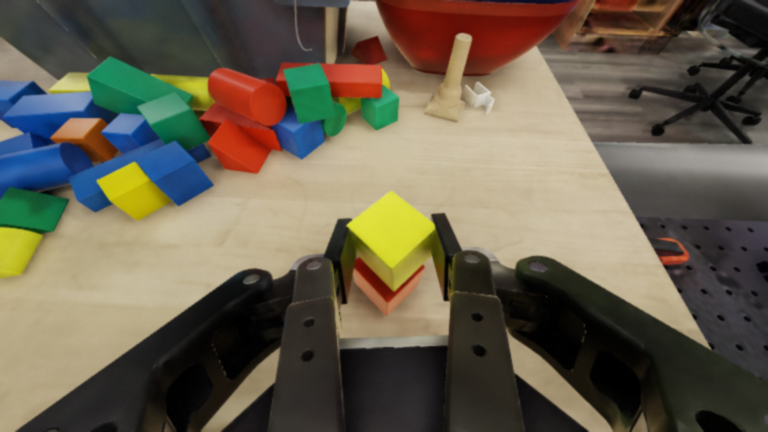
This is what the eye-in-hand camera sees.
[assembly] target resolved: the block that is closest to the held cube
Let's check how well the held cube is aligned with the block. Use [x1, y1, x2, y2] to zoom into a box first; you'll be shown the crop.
[300, 180, 470, 350]
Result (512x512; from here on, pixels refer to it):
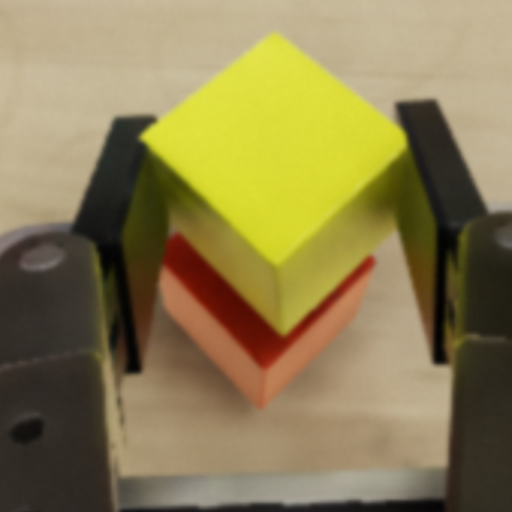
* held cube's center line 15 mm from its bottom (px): (278, 183)
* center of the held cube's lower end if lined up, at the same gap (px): (266, 236)

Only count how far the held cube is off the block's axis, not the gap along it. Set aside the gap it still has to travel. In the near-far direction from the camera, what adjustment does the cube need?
Move it nearer the camera.

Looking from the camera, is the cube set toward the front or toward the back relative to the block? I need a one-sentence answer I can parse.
It is set toward the back.

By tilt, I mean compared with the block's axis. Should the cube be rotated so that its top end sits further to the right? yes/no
yes
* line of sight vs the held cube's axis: 26°
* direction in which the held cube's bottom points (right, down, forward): [0.07, 0.56, 0.83]
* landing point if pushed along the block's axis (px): (279, 243)
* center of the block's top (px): (265, 255)

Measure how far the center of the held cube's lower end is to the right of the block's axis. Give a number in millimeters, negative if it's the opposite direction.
2.5
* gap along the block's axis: 8.1 mm
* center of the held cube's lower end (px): (282, 224)
